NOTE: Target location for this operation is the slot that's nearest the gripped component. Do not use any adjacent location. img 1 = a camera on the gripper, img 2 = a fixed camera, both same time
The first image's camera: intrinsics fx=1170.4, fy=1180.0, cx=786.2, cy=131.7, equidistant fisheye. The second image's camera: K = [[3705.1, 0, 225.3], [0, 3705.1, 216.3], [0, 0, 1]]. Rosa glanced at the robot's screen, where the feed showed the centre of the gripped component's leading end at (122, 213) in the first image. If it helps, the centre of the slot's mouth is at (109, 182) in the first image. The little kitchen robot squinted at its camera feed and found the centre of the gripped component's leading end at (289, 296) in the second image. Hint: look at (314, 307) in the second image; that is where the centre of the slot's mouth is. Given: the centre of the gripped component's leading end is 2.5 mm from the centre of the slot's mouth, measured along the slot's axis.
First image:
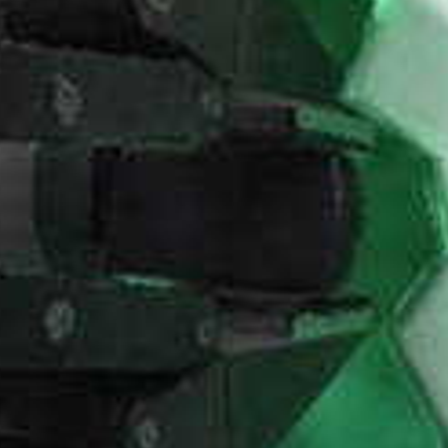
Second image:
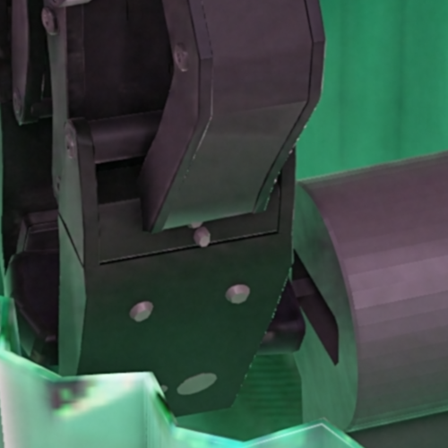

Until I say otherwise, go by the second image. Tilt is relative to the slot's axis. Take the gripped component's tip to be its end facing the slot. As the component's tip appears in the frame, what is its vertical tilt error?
Tip tilted down

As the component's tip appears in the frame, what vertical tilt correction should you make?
Tip tilted up

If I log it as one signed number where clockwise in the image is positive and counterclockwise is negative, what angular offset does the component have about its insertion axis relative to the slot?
13°

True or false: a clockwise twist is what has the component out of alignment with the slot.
True

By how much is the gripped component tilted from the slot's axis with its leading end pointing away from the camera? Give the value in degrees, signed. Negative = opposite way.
+7

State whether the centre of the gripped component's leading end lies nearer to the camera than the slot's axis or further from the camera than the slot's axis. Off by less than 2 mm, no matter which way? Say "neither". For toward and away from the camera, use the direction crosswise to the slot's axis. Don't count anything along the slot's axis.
Further

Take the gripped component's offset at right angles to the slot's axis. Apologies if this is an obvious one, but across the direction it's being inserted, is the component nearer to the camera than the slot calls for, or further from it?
further
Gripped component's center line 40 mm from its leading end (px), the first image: (325, 224)
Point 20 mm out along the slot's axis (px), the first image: (216, 188)
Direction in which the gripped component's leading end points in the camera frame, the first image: [-0.97, 0.00, 0.24]
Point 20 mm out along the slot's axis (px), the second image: (190, 333)
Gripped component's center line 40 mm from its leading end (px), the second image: (42, 307)
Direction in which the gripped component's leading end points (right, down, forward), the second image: [0.93, -0.04, 0.36]
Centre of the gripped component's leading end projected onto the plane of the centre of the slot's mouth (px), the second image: (305, 292)
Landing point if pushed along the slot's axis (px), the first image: (109, 212)

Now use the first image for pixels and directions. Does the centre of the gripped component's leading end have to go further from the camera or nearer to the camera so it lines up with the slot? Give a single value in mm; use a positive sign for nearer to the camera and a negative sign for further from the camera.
+0.5

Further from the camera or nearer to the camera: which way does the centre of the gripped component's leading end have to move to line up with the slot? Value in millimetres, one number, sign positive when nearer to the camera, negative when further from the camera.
+0.5
